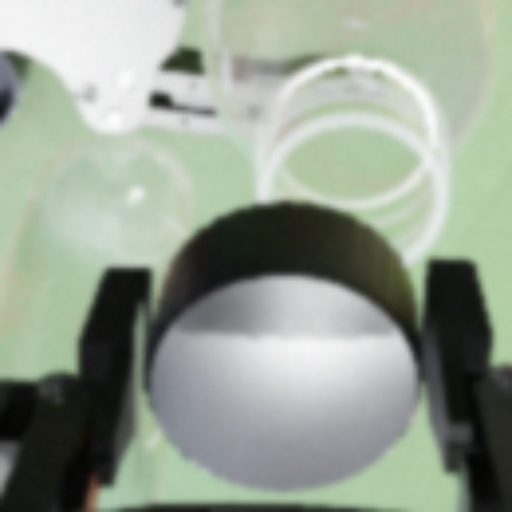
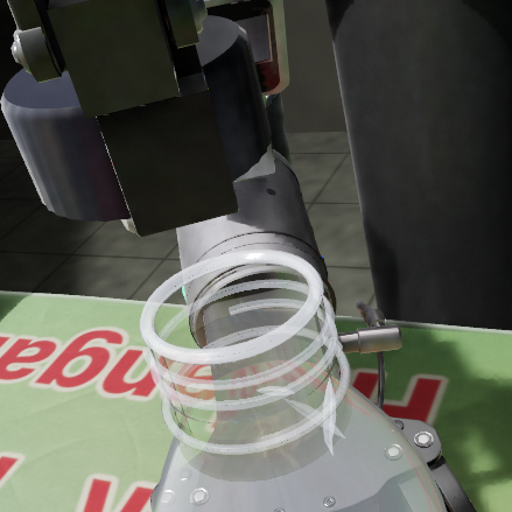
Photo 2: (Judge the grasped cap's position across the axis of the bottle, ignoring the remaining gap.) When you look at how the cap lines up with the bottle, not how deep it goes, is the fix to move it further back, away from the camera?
No

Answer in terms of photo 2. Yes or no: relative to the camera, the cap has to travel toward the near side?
Yes

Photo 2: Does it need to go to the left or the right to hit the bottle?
right
